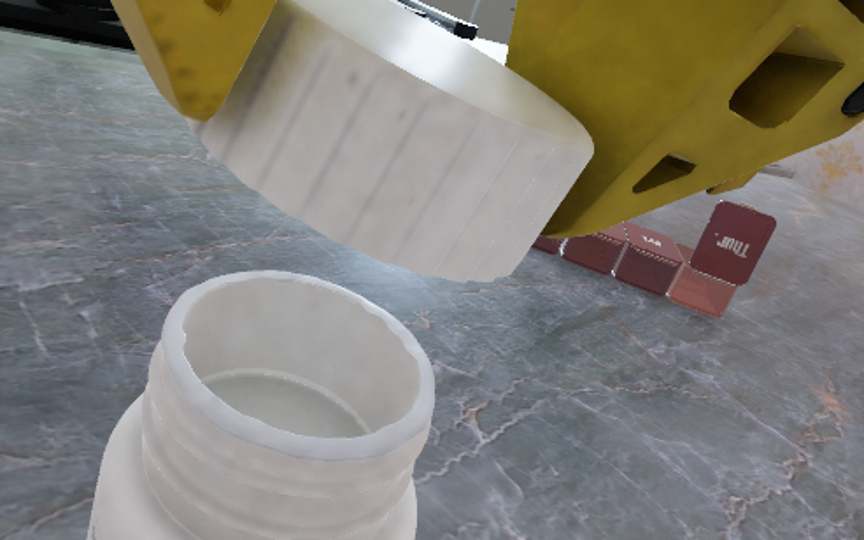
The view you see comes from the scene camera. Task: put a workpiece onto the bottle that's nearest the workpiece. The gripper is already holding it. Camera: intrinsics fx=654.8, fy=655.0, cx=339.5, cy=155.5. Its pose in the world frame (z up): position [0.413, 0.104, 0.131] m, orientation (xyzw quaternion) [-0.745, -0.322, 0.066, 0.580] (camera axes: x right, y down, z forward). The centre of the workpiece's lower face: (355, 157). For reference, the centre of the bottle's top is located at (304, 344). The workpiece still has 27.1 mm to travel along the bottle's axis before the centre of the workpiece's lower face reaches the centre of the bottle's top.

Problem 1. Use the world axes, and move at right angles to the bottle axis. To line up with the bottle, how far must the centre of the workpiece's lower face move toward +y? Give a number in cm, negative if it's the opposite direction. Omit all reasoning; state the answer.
0.3
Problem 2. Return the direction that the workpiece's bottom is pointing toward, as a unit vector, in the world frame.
[-0.18, -0.07, -0.98]
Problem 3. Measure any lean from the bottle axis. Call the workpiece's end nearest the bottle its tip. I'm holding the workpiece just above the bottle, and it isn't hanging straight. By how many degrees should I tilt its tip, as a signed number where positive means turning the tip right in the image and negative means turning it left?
11°
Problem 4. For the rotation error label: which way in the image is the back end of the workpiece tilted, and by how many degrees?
Right, 11°
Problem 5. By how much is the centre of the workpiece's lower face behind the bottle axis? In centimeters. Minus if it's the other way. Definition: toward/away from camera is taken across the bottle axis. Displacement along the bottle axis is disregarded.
-0.3
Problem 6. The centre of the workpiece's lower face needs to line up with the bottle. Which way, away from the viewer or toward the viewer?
Away
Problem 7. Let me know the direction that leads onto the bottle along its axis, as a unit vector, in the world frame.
[0.00, 0.00, -1.00]
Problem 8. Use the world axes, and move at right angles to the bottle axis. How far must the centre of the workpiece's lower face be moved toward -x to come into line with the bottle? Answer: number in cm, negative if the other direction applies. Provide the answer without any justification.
0.0
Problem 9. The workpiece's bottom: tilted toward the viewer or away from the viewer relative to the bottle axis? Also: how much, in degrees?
Away, 1°
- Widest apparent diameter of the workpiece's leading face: 387 px
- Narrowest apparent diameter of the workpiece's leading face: 133 px
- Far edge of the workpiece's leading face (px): (371, 110)
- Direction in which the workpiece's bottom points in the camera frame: [-0.45, 0.83, 0.34]
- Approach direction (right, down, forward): [-0.28, 0.91, 0.32]
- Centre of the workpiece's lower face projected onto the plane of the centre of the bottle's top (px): (293, 353)
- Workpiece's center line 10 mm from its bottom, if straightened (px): (381, 72)
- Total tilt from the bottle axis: 11°
